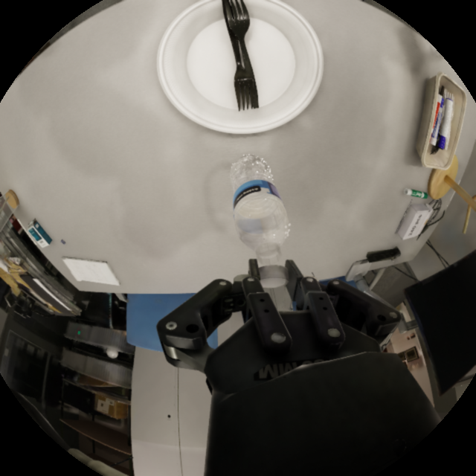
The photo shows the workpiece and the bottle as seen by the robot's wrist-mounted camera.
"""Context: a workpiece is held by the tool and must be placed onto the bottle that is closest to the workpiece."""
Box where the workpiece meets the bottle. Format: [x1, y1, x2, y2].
[220, 240, 320, 340]
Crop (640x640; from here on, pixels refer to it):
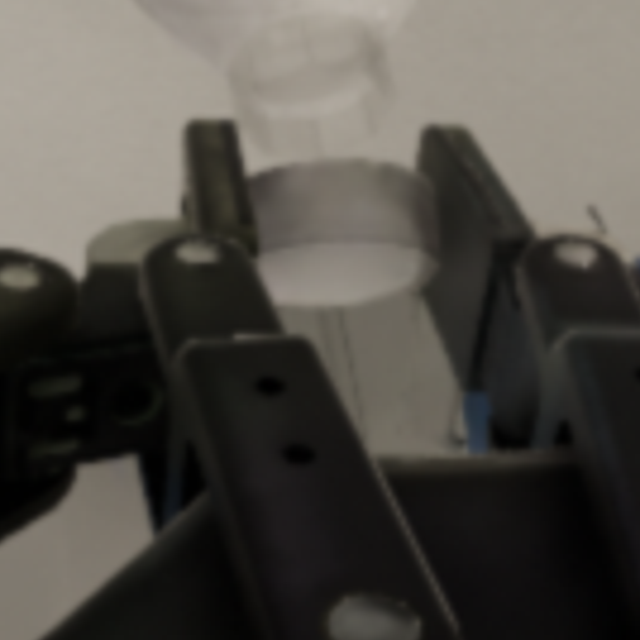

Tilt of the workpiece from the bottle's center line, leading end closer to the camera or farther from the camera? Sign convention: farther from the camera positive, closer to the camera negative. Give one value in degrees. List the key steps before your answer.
If it were straight, the workpiece would be seen about 57° from end-on
It's seen about 69° from end-on
Its rear end leans 69 - 57 = 12° farther from the camera, so its leading end points closer to the camera
=> -12

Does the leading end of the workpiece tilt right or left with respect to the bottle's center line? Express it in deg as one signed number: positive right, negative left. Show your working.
Leading end at [328, 196]
10 mm back along its center line: [331, 265]
If it were straight, that would be at [341, 257]
The difference has a component of 10.6 px left
At about 7.46 px/mm, that's 10.6 / 7.46 = 1.4 mm
Its rear end leans asin(1.4 / 10) = 8° that way, so its leading end points right
=> +8
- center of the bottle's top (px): [317, 113]
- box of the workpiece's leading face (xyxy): [222, 154, 435, 231]
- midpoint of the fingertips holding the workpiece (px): [322, 185]
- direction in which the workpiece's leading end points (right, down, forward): [0.03, -0.86, 0.51]

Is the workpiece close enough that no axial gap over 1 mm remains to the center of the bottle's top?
no
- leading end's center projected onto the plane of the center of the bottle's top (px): [309, 101]
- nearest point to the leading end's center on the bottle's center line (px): [337, 208]
